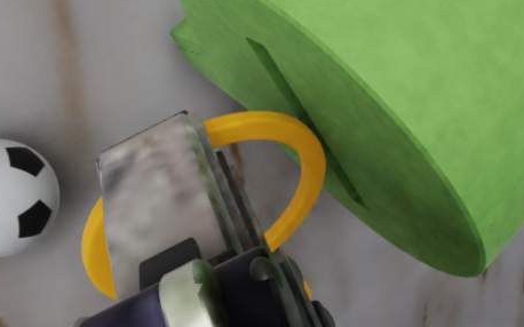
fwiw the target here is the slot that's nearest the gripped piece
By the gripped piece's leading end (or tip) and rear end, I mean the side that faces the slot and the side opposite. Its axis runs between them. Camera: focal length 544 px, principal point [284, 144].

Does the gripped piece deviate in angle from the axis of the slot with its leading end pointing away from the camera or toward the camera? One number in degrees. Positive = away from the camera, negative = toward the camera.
-4

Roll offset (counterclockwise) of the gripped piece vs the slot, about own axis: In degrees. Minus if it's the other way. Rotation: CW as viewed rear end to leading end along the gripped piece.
-15

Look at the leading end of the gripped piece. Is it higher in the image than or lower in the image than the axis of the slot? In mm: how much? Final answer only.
lower, 2.4 mm

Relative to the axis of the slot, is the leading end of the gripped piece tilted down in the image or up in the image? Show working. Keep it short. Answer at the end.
Leading end at [320, 144]
50 mm back along its center line: [147, 261]
If it were straight, that would be at [169, 293]
The difference has a component of 38.7 px up in the image
At about 4.28 px/mm, that's 38.7 / 4.28 = 9.0 mm
Its rear end leans asin(9.0 / 50) = 10° that way, so its leading end points down in the image
Final answer: down

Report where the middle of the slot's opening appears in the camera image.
[315, 135]

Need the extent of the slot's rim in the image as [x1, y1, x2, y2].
[244, 36, 370, 212]

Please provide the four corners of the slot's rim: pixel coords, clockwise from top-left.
[244, 36], [263, 45], [370, 212], [351, 198]

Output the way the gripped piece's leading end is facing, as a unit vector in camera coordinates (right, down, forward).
[0.83, -0.56, 0.10]

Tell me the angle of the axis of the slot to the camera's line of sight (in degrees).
77 degrees

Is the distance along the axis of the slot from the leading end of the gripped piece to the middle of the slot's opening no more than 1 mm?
yes

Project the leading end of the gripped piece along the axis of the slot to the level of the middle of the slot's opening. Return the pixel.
[321, 142]

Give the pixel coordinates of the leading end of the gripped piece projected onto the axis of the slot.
[313, 137]
